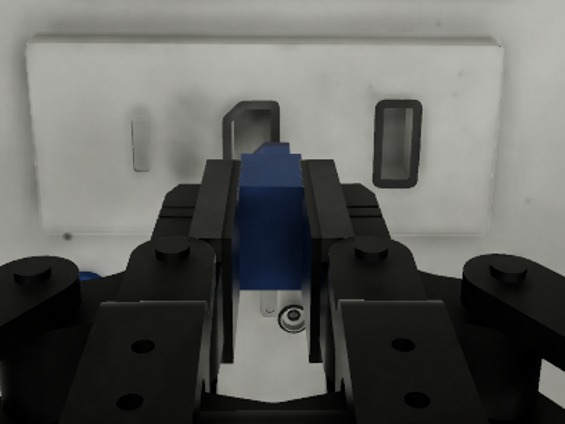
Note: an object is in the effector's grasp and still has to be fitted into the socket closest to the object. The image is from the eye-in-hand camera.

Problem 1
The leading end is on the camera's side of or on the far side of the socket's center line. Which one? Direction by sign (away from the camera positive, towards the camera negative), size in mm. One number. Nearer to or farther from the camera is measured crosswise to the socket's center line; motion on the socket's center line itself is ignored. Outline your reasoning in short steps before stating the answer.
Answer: Leading end at (270, 180), socket at (251, 144)
Gap along the axis ≈ 31.1 mm
Pushed straight in, it lands at (271, 133)
Its miss has a component of 11.9 px towards the camera
Scale that way ≈ 3.77 px/mm
Offset = 11.9 / 3.77 = 3.2 mm
=> -3.2
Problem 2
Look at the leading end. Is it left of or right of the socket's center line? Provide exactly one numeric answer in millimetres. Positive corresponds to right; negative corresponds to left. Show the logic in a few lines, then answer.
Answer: Leading end at (270, 180), socket at (251, 144)
Gap along the axis ≈ 31.1 mm
Pushed straight in, it lands at (271, 133)
Its miss has a component of 19.3 px right
Scale that way ≈ 3.99 px/mm
Offset = 19.3 / 3.99 = 4.8 mm
=> 4.8
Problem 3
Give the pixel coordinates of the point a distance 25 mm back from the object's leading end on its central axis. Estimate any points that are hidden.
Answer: (270, 235)
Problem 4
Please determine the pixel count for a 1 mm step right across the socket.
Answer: 4.0
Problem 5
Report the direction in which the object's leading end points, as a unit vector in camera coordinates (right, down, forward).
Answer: [-0.02, -0.32, 0.95]
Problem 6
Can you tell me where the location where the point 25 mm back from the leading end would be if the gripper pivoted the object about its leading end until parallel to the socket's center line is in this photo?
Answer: (269, 232)
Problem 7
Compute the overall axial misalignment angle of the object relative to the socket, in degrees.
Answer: 1°
